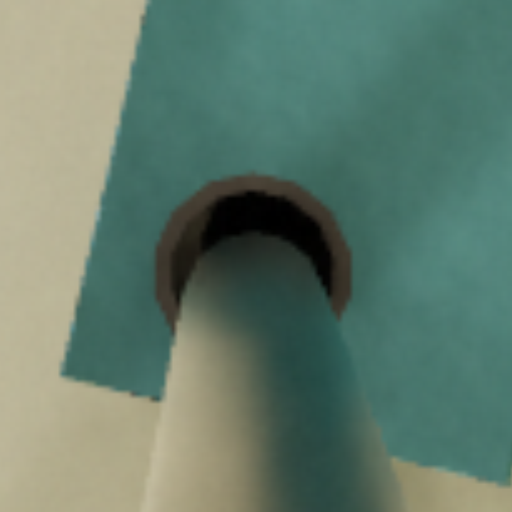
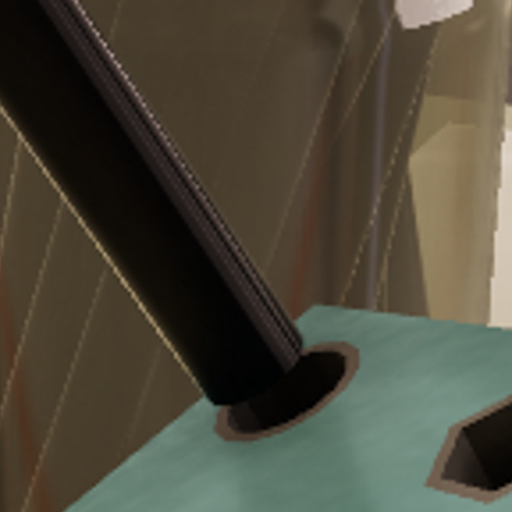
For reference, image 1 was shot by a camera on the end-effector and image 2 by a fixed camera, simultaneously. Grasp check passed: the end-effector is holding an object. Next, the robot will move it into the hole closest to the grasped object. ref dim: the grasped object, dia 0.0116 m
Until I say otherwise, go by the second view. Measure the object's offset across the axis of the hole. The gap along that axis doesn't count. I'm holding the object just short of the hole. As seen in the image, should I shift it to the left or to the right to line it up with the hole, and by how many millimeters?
To the right, 2 mm

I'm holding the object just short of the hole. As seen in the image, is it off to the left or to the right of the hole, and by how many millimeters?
To the left, 2 mm

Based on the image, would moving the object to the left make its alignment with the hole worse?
Yes

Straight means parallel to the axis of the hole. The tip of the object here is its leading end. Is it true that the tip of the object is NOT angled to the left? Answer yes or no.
yes

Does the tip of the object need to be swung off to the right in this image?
No.

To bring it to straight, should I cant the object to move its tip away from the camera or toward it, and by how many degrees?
Tip toward the camera, 2.6°

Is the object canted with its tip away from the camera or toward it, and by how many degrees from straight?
Tip away from the camera, 2.6°

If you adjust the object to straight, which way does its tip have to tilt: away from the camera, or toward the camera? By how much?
Toward the camera, 2.6 degrees

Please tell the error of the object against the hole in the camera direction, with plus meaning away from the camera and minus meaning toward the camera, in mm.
+2 mm

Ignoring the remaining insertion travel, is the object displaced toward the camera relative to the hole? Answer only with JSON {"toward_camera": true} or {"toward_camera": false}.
{"toward_camera": false}
